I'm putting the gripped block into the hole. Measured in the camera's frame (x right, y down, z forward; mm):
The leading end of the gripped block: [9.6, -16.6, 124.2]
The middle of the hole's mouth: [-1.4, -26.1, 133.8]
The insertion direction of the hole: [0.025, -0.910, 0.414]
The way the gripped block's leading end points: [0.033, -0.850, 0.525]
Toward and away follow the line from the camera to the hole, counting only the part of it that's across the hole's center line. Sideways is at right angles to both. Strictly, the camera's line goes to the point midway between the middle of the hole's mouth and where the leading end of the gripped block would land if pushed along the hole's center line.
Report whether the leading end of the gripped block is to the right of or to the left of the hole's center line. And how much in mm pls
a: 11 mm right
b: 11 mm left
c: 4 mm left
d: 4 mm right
a

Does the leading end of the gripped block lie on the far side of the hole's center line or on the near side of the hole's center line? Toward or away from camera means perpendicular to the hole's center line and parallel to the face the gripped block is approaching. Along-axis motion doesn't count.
near side

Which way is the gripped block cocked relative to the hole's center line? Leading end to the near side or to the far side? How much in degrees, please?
7.3 degrees to the far side

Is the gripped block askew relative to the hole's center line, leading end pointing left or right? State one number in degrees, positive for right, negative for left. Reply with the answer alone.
0.3
